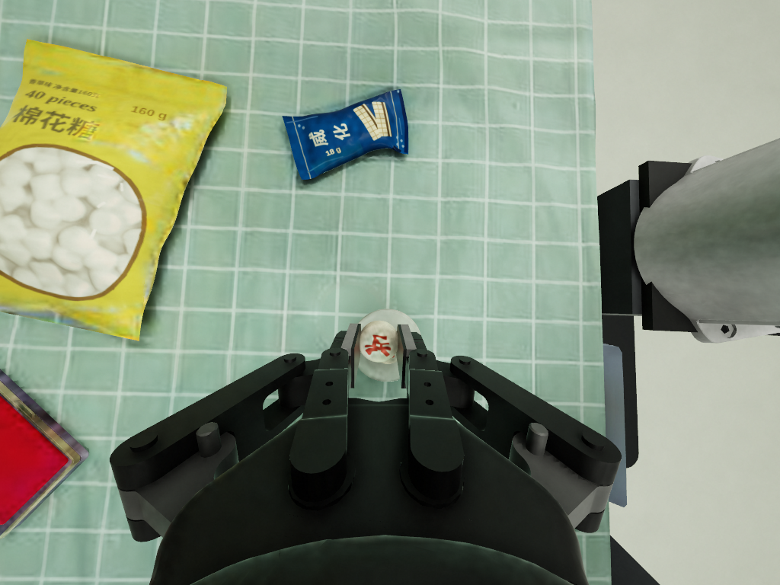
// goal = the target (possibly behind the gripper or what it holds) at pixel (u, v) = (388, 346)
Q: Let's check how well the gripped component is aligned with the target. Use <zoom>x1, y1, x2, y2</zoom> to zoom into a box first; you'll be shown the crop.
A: <zoom>320, 270, 440, 390</zoom>
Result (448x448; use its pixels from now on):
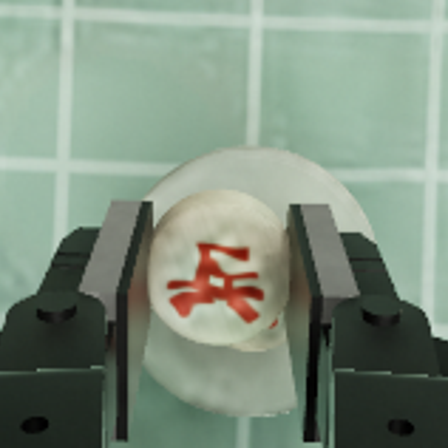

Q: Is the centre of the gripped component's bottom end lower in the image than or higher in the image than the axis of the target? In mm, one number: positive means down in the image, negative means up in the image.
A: -8.5

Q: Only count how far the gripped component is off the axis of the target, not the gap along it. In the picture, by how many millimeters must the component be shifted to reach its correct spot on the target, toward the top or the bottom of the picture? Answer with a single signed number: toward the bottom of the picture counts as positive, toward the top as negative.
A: +8.5 mm

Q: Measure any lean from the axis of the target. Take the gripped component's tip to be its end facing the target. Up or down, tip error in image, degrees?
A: Up 15°

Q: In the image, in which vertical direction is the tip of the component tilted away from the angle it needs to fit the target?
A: Up

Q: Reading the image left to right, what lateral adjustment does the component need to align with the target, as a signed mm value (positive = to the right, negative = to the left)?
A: +6.5 mm

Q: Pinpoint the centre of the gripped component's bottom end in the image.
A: (219, 254)

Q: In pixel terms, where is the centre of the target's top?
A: (253, 287)

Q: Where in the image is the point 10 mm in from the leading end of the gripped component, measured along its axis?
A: (219, 278)

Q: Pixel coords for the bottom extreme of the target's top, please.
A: (253, 353)

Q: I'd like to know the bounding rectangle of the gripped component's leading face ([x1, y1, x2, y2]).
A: [148, 186, 290, 320]

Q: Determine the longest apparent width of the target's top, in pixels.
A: 129 px

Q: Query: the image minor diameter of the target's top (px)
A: 126 px

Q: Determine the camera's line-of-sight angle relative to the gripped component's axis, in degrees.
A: 22 deg

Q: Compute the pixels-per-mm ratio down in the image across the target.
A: 5.2

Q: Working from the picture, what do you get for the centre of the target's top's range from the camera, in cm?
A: 18.0 cm

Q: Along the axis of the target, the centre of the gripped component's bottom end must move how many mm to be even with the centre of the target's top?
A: Unclear when looking along the axis: roughly 13 to 32 mm. A look from the side would settle it.

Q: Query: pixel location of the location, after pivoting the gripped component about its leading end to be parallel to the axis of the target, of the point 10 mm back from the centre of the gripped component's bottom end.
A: (218, 262)

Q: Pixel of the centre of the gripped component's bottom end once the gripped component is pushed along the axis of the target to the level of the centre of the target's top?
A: (220, 243)

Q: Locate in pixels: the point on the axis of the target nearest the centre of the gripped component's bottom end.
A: (256, 303)
